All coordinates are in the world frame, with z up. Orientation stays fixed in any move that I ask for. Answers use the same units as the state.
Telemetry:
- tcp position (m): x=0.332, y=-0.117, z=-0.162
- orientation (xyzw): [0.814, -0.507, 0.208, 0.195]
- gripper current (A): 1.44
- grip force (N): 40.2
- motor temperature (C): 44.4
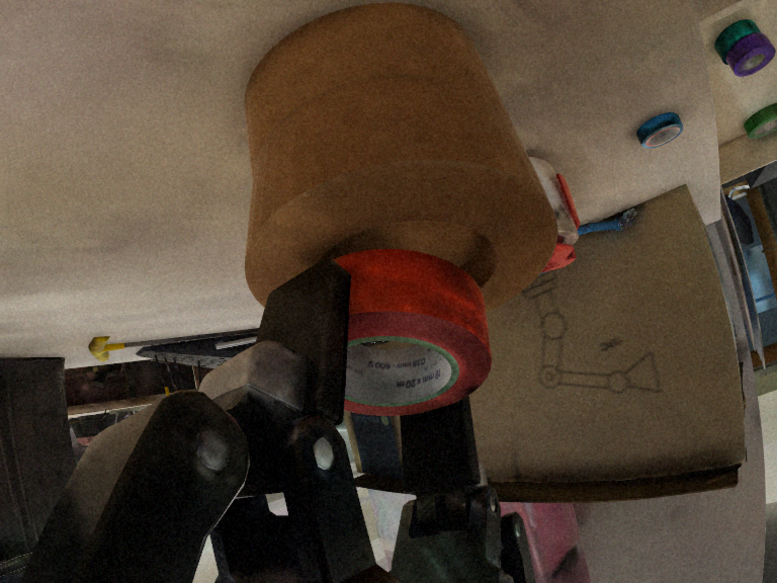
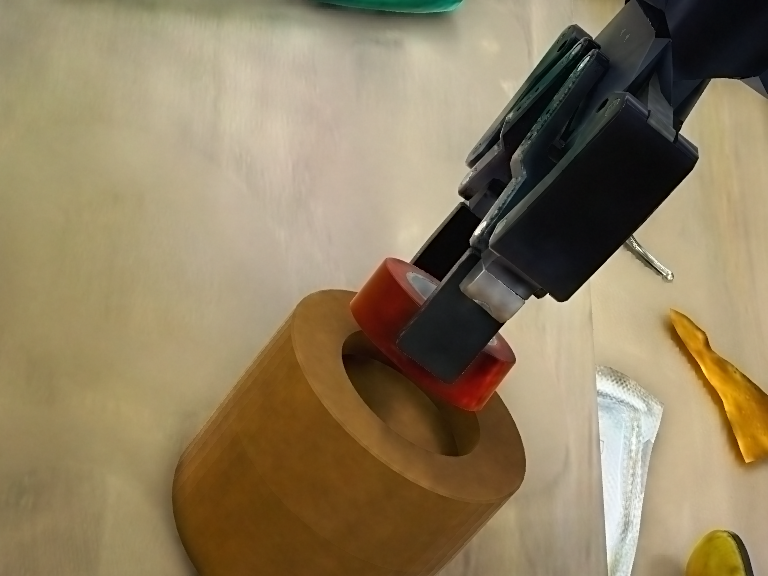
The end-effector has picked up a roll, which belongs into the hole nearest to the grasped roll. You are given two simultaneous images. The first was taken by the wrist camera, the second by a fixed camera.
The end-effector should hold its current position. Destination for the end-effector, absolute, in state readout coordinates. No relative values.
x=0.332, y=-0.117, z=-0.162
